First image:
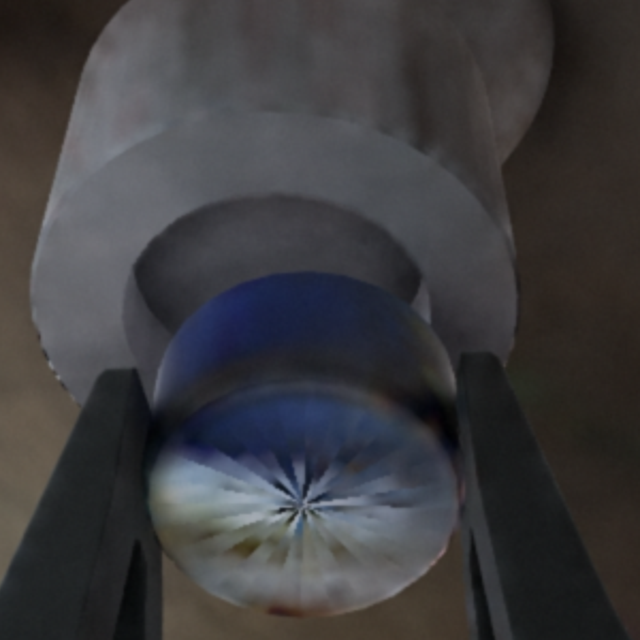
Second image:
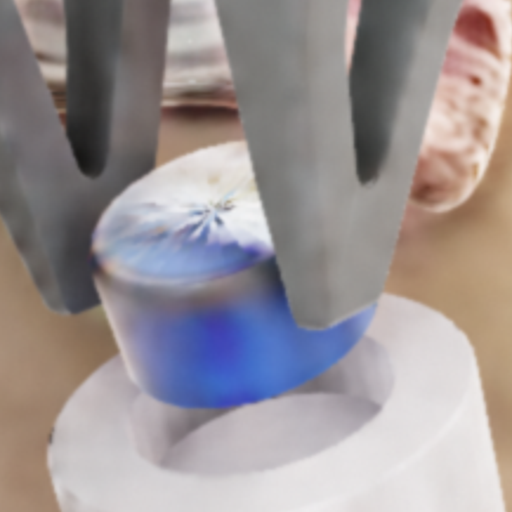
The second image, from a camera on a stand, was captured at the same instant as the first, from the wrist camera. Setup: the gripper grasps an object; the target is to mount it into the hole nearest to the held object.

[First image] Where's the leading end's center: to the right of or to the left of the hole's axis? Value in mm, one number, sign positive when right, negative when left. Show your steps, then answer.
Leading end at [305, 401], hole at [276, 320]
Gap along the axis ≈ 6.3 mm
Pushed straight in, it lands at [306, 359]
Its miss has a component of 31.0 px right
Scale that way ≈ 9.76 px/mm
Offset = 31.0 / 9.76 = 3.2 mm
Final answer: 3.2
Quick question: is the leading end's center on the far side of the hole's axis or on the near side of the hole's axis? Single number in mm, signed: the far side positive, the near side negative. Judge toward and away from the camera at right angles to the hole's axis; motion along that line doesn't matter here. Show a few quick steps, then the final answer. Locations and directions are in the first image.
The first image: leading end at [305, 401], hole at [276, 320]
The second image: leading end at [252, 322], hole at [261, 396]
Let g be the gap along the axis, d the offset away from the first image's camera, and s the offset to the right in the first image
s ≈ 3.2 mm
In the first image it looks 8.0 mm out along the axis: 0.64 g + 0.77 d - 0.01 s = 8.0
In the second image it looks 8.5 mm out along the axis: 0.87 g + 0.38 d + 0.32 s = 8.5
Solving: g = 6.3 mm, d = 5.2 mm
Final answer: 5.2
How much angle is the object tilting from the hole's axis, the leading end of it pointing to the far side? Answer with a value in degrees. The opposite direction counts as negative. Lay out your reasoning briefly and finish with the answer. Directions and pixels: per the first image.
Leading end at [305, 401]
10 mm back along its center line: [304, 463]
If it were straight, that would be at [305, 473]
The difference has a component of 10.0 px to the near side
At about 7.37 px/mm, that's 10.0 / 7.37 = 1.4 mm
Its tail end leans asin(1.4 / 10) = 8° that way, so its leading end points to the far side
Final answer: 8
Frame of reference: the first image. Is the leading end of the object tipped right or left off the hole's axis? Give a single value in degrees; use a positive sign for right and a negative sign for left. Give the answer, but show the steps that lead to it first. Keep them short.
Leading end at [305, 401]
10 mm back along its center line: [304, 463]
If it were straight, that would be at [305, 473]
The difference has a component of 0.7 px left
At about 10.59 px/mm, that's 0.7 / 10.59 = 0.1 mm
Its tail end leans asin(0.1 / 10) = 1° that way, so its leading end points right
Final answer: 1
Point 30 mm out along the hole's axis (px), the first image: [267, 548]
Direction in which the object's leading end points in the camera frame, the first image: [0.00, -0.56, 0.83]
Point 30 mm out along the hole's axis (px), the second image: [204, 161]
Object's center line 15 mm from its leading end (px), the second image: [215, 217]
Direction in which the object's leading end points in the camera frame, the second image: [0.22, 0.84, 0.49]
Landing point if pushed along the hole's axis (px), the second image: [263, 369]
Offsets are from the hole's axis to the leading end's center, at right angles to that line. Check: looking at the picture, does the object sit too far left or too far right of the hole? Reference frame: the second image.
Too far right
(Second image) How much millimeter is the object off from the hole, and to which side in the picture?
0.9 mm to the right
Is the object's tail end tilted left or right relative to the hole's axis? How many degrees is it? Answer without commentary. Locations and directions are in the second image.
Left, 5 degrees
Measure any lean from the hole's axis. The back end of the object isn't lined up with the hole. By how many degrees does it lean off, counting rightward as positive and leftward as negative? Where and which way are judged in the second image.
-5°
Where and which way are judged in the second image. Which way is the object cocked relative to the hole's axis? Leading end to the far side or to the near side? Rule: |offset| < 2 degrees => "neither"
Far side
